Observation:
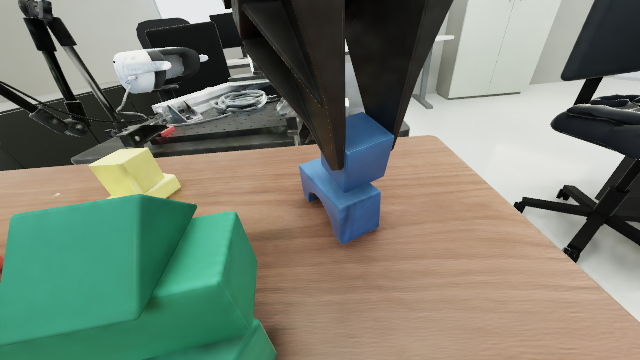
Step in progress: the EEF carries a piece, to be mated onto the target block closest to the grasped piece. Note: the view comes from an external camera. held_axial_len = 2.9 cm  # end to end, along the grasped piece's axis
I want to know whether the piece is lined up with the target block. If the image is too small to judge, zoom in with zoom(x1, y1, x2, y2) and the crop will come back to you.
zoom(270, 10, 510, 250)
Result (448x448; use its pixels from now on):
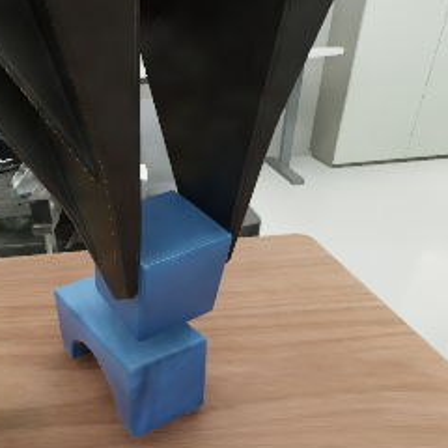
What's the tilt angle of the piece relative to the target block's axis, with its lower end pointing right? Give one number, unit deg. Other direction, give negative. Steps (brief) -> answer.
Lower end at x=152, y=299
20 mm back along its center line: x=157, y=250
If it were straight, that would be at x=150, y=243
The difference has a component of 5.9 px right
At about 3.38 px/mm, that's 5.9 / 3.38 = 1.7 mm
Its top leans asin(1.7 / 20) = 5° that way, so its lower end points left
So: -5
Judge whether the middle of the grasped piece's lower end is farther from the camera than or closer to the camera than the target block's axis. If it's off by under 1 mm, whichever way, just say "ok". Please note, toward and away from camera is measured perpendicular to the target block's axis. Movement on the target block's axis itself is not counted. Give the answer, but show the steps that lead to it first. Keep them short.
Lower end at x=152, y=299, target block at x=120, y=309
Gap along the axis ≈ 6.4 mm
Pushed straight on, it lands at x=152, y=315
Its miss has a component of 8.0 px closer to the camera
Scale that way ≈ 1.56 px/mm
Offset = 8.0 / 1.56 = 5.1 mm
So: Closer
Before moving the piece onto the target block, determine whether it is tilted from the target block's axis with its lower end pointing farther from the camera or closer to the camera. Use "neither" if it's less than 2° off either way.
Farther
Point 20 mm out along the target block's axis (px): x=116, y=257
